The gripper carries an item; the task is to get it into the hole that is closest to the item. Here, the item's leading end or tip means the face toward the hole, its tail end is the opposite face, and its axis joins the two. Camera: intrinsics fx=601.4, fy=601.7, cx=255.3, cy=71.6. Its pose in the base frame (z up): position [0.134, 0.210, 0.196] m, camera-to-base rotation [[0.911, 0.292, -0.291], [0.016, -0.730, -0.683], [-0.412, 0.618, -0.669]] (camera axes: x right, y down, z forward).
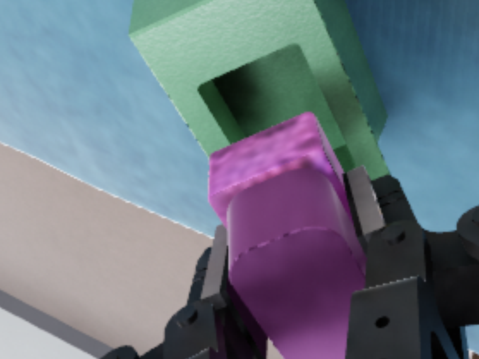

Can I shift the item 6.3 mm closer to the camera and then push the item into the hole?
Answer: Not yet. Tilt the item's tail end 2.2° right and 4.8° farther from the camera, pivoting on its leading end. Then make that move, and slide it straight in.
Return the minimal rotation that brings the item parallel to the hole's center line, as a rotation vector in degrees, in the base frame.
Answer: [3, 3, -3]
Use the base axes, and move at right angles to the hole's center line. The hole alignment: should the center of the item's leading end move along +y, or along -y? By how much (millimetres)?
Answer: +y, 6.1 mm
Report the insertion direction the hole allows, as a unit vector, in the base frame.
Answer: [-0.50, -0.20, -0.84]
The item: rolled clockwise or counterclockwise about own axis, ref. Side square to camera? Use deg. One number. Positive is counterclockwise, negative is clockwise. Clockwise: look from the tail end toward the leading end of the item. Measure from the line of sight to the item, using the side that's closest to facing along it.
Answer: +15.2
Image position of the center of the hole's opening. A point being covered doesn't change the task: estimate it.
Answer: (286, 139)
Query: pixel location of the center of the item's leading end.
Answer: (303, 211)
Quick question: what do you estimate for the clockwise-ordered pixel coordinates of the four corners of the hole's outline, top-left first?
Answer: (194, 86), (297, 41), (365, 185), (277, 220)
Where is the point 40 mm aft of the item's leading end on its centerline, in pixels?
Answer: (324, 321)
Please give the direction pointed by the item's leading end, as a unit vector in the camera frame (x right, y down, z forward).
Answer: [-0.05, -0.46, 0.89]
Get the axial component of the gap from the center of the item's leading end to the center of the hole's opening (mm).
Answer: 27.5 mm
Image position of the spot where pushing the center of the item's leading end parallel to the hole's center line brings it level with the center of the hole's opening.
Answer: (289, 153)
